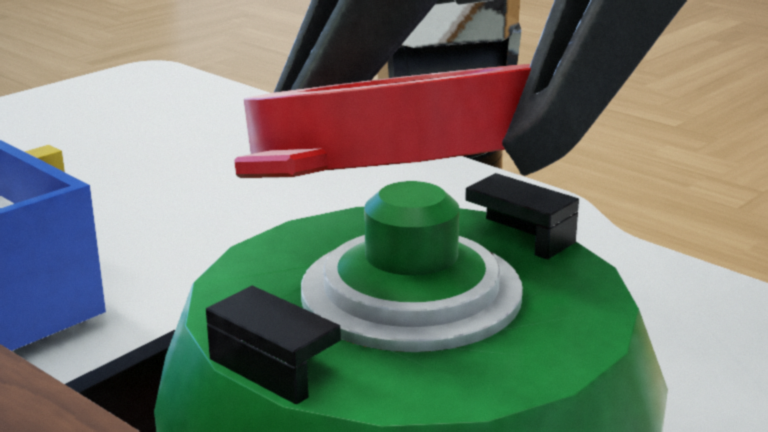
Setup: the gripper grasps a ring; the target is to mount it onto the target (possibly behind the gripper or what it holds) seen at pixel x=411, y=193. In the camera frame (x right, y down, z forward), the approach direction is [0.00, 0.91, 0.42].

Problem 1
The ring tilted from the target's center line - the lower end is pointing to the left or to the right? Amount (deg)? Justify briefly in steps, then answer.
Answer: Lower end at (407,148)
10 mm back along its center line: (402,99)
If it were straight, that would be at (408,101)
The difference has a component of 5.6 px to the left
At about 4.93 px/mm, that's 5.6 / 4.93 = 1.1 mm
Its upper end leans asin(1.1 / 10) = 6° that way, so its lower end points to the right
Answer: Right, 6 degrees
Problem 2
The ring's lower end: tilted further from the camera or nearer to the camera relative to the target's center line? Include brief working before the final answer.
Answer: If it were straight, the ring would be seen about 69° from end-on
It's seen about 85° from end-on
Its upper end leans 85 - 69 = 16° further from the camera, so its lower end points nearer to the camera
Answer: Nearer
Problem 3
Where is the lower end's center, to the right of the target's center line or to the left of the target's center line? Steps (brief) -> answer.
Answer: Lower end at (407,148), target at (411,193)
Gap along the axis ≈ 10.3 mm
Pushed straight on, it lands at (407,194)
Its miss has a component of 3.8 px to the left
Scale that way ≈ 4.78 px/mm
Offset = 3.8 / 4.78 = 0.8 mm
Answer: Left
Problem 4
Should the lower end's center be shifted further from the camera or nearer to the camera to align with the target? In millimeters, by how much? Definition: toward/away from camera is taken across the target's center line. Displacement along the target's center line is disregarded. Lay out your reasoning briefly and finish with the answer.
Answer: Lower end at (407,148), target at (411,193)
Gap along the axis ≈ 10.3 mm
Pushed straight on, it lands at (407,194)
Its miss has a component of 0.3 px nearer to the camera
Scale that way ≈ 1.91 px/mm
Offset = 0.3 / 1.91 = 0.2 mm
Answer: Further, 0.2 mm
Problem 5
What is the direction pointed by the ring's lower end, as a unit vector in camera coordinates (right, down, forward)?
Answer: [0.11, 0.98, 0.14]
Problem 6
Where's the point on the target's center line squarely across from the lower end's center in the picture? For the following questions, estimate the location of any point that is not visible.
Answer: (411,147)
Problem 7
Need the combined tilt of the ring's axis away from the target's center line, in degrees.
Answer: 18 degrees
